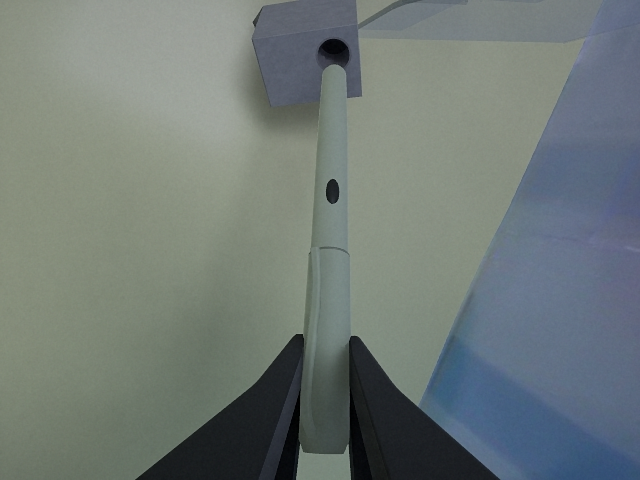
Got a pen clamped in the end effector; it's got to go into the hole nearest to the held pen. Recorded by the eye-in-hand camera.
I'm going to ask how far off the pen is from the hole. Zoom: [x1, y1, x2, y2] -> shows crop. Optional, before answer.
[250, 0, 440, 190]
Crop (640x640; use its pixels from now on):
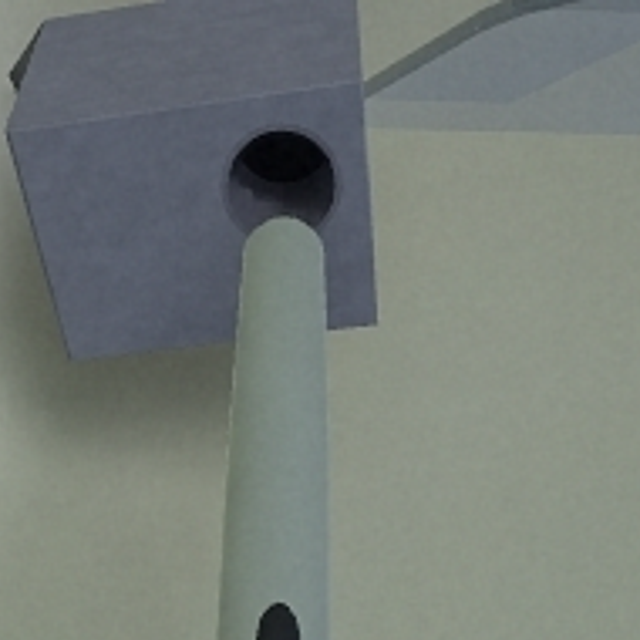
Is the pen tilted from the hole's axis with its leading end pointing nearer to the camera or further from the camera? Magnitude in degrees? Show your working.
Leading end at (284, 243)
50 mm back along its center line: (274, 565)
If it were straight, that would be at (274, 487)
The difference has a component of 85.0 px further from the camera
At about 7.75 px/mm, that's 85.0 / 7.75 = 11.0 mm
Its back end leans asin(11.0 / 50) = 13° that way, so its leading end points nearer to the camera
So: Nearer, 13°
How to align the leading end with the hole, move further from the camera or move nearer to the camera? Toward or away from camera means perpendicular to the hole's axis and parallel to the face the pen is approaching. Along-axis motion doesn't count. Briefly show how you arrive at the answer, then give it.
Leading end at (284, 243), hole at (281, 187)
Gap along the axis ≈ 27.5 mm
Pushed straight in, it lands at (287, 145)
Its miss has a component of 41.4 px nearer to the camera
Scale that way ≈ 7.29 px/mm
Offset = 41.4 / 7.29 = 5.7 mm
So: Further
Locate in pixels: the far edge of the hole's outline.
(279, 240)
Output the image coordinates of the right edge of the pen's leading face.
(321, 244)
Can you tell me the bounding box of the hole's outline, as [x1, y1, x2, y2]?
[226, 130, 335, 240]
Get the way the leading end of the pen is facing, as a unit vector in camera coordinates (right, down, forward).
[0.04, -0.89, 0.45]
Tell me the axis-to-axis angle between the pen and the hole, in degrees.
13°
